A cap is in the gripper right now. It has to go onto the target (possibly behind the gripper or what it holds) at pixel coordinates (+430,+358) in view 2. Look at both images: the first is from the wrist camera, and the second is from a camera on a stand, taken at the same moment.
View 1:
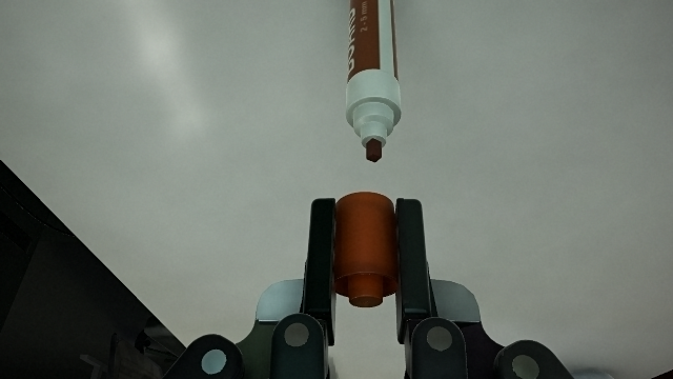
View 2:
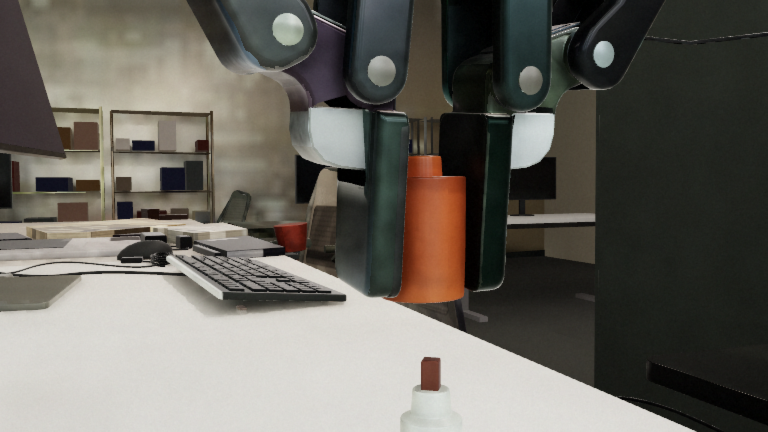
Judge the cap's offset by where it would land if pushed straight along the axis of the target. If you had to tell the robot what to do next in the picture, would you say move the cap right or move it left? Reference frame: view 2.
I'd say move it right.

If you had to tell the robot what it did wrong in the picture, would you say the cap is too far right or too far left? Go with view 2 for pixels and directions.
I'd say it's too far left.

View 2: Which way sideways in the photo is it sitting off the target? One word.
left

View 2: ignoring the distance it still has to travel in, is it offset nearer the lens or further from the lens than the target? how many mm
further from the lens, 10 mm

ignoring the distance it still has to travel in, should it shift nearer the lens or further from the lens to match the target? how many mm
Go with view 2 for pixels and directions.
nearer the lens, 10 mm
